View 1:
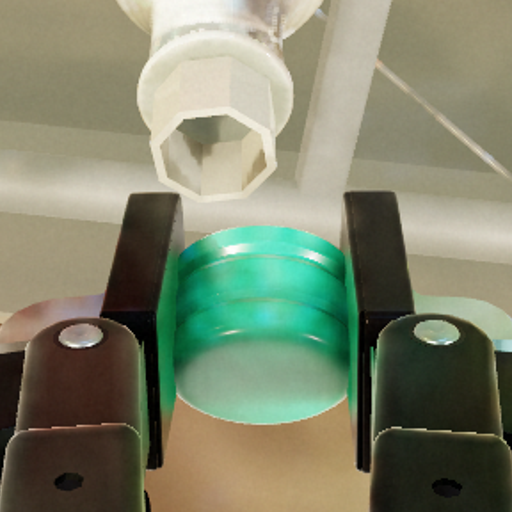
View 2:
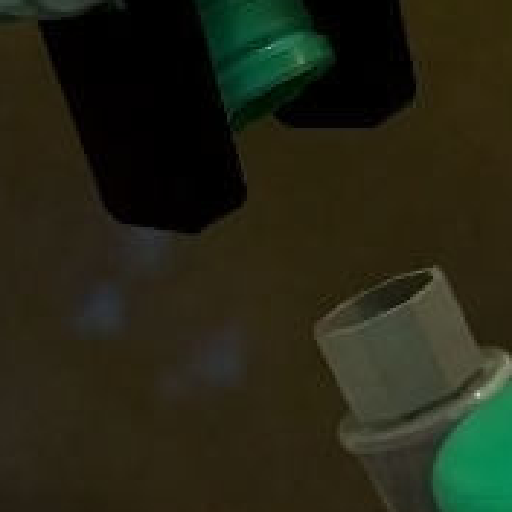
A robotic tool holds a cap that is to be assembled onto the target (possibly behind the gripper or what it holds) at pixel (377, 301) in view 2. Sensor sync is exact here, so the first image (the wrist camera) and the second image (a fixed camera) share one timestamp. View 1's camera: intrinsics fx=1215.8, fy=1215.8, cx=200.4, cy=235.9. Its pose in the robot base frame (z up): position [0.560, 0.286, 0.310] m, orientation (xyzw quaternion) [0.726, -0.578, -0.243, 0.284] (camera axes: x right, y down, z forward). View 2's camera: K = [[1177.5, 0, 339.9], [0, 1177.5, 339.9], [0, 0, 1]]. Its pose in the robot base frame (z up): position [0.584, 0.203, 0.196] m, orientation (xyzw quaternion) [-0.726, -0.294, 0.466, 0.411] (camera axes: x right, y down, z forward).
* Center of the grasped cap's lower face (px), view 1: [261, 278]
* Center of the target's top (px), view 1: [213, 156]
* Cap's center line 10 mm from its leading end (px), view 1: [261, 340]
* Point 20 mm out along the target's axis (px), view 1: [210, 244]
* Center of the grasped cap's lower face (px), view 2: [249, 113]
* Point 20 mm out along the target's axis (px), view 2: [312, 167]
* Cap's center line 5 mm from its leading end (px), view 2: [228, 78]
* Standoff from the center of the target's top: 30.1 mm
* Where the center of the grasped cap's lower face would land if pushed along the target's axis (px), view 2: [354, 324]
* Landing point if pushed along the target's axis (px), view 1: [259, 140]
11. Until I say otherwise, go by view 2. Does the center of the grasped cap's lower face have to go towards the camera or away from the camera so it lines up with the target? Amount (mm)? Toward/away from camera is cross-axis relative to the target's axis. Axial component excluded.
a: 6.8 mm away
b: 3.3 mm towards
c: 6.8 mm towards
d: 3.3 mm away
a
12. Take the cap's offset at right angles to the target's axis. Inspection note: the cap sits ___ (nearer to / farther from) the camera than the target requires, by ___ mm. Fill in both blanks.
Nearer to, 6.8 mm
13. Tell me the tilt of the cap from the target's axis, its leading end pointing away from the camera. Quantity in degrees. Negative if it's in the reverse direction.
-8
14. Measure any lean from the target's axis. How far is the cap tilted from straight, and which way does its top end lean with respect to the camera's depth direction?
8 degrees, top end away from the camera
